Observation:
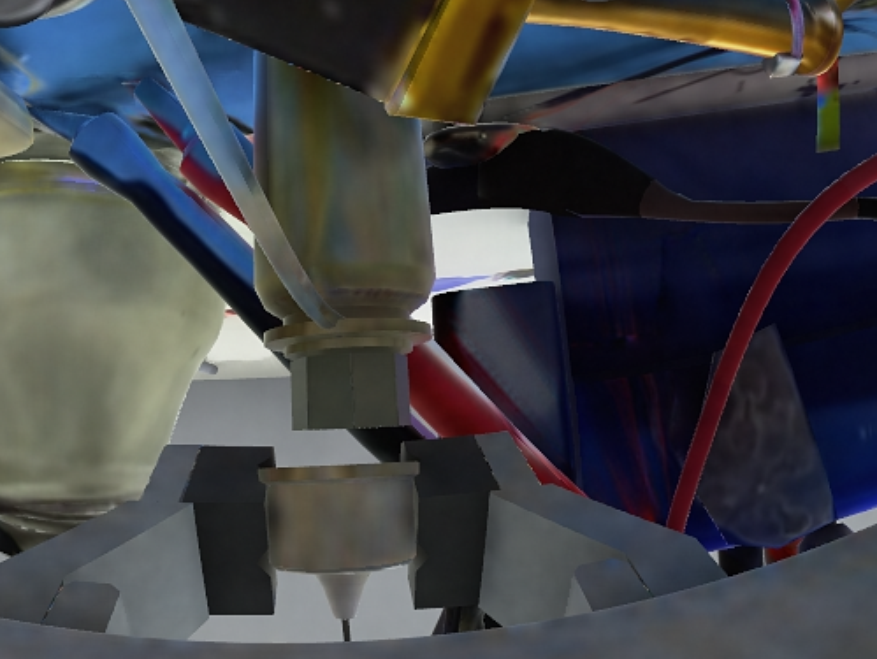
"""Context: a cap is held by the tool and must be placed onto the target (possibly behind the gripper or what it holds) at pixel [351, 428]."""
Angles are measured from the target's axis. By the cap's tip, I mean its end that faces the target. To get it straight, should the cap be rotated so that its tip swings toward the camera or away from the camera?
Toward the camera
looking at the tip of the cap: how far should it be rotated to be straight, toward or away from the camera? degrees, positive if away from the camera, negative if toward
-4°
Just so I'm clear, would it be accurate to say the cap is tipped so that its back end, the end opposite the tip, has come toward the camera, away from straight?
Yes
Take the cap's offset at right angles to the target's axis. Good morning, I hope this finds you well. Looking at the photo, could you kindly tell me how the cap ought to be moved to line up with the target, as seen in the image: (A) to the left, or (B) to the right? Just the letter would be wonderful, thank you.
B
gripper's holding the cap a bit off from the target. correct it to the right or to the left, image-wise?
to the right
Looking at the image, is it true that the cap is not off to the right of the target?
Yes
